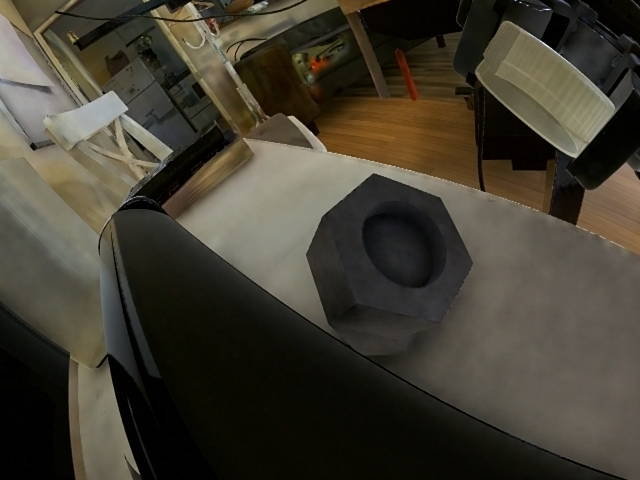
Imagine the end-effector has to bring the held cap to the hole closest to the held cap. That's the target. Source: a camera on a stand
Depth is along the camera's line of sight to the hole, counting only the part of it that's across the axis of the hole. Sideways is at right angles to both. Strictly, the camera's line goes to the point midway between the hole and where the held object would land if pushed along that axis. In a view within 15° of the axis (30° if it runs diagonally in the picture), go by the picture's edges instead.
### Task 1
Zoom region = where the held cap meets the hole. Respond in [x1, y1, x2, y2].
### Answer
[310, 20, 640, 350]
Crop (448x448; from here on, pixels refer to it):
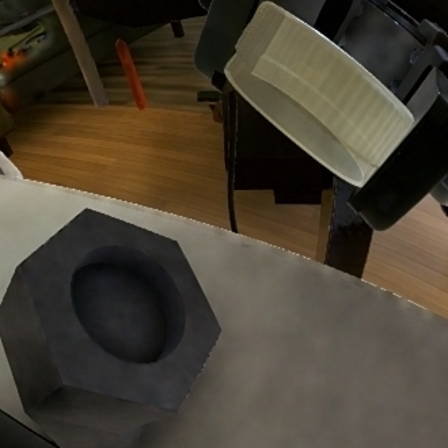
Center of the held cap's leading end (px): [299, 120]
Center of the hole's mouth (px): [132, 300]
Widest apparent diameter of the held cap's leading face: 184 px
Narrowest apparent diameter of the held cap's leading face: 34 px
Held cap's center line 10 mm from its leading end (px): [334, 68]
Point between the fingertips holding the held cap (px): [319, 92]
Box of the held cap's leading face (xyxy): [223, 67, 366, 187]
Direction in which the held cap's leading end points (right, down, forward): [-0.18, 0.52, 0.83]
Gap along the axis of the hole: 49.6 mm
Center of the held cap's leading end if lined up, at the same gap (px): [294, 130]
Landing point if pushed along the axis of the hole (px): [147, 283]

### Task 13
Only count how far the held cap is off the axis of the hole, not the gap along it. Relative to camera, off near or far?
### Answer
Far

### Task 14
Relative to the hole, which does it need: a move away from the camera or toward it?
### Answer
toward

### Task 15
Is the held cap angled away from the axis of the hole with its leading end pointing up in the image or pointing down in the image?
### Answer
Down

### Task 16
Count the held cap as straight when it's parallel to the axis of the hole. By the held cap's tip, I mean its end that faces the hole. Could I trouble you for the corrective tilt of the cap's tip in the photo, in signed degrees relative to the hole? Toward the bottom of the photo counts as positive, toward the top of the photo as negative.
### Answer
-5°
